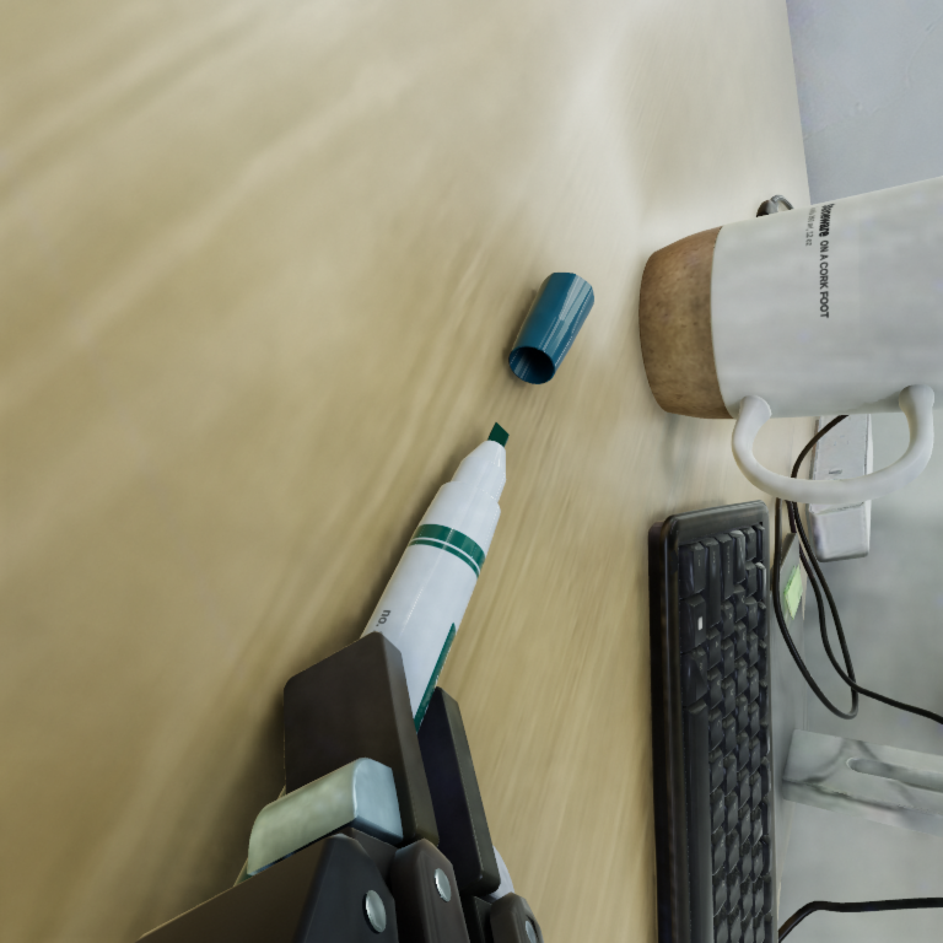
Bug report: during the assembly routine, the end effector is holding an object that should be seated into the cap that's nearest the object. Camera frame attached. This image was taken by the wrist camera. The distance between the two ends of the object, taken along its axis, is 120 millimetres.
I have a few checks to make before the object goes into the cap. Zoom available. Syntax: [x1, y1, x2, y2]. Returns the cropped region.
[340, 310, 580, 550]
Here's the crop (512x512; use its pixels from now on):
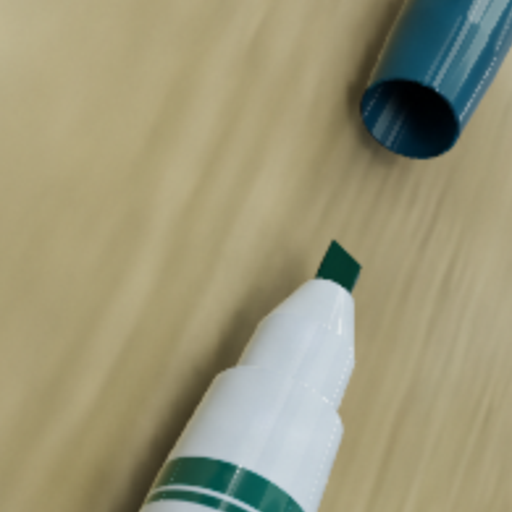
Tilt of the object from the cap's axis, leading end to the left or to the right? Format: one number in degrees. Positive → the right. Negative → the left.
-2
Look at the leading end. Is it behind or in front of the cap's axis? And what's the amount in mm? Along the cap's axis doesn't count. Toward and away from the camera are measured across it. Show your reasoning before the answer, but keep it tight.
Leading end at (341, 248), cap at (409, 119)
Gap along the axis ≈ 25.6 mm
Pushed straight in, it lands at (409, 115)
Its miss has a component of 3.3 px toward the viewer
Scale that way ≈ 5.58 px/mm
Offset = 3.3 / 5.58 = 0.6 mm
Final answer: 0.6 mm in front
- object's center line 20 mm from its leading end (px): (283, 375)
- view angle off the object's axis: 52°
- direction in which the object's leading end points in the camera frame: [0.35, -0.76, 0.55]
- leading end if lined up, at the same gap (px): (341, 251)
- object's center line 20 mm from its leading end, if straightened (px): (280, 369)
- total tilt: 3°
